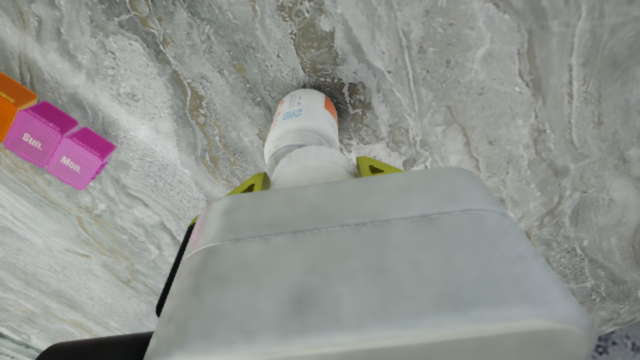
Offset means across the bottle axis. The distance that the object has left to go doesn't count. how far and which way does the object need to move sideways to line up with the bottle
8.4 mm left
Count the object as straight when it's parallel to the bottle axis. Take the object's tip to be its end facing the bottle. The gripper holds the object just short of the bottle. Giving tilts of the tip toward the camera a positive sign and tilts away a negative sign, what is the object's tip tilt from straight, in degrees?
-7°
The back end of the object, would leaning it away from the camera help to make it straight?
Yes
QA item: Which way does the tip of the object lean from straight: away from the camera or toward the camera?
The tip leans 7° away from the camera.
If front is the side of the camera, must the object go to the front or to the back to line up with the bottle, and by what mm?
To the back, 5.6 mm.
